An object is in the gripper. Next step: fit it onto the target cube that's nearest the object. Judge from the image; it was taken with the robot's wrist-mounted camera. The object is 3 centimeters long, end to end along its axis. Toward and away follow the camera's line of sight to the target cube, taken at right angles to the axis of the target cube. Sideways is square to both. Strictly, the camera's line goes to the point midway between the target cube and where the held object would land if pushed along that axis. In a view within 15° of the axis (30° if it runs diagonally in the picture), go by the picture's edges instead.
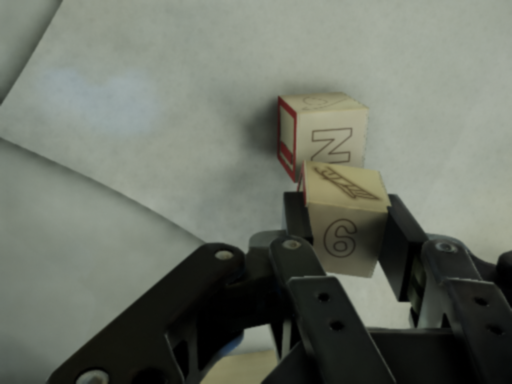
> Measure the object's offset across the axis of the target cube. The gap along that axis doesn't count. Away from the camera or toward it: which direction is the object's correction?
Toward the camera.

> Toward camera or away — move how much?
13.3 mm toward the camera.

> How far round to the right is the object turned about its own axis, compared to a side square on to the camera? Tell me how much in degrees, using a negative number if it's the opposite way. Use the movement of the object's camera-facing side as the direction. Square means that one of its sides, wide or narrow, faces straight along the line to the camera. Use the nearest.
20

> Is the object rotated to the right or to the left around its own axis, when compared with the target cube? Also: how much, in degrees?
right, 8°

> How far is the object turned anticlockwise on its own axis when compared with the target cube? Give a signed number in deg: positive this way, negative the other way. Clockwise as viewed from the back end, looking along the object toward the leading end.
-8

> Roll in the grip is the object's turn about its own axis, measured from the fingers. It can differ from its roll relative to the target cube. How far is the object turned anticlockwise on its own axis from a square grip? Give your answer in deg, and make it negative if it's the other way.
-6

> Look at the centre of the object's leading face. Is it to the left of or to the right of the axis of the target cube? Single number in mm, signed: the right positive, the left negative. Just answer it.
-13.0

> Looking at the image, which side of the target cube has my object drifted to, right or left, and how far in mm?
Left, 13.0 mm
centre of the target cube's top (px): (331, 146)
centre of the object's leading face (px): (332, 196)
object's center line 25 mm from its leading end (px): (338, 234)
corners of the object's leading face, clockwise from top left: (303, 159), (379, 170), (359, 230), (290, 221)
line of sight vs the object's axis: 33°
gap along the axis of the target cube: 7.5 mm
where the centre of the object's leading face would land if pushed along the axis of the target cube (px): (326, 188)
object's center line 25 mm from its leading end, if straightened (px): (357, 226)
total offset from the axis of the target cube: 18.5 mm
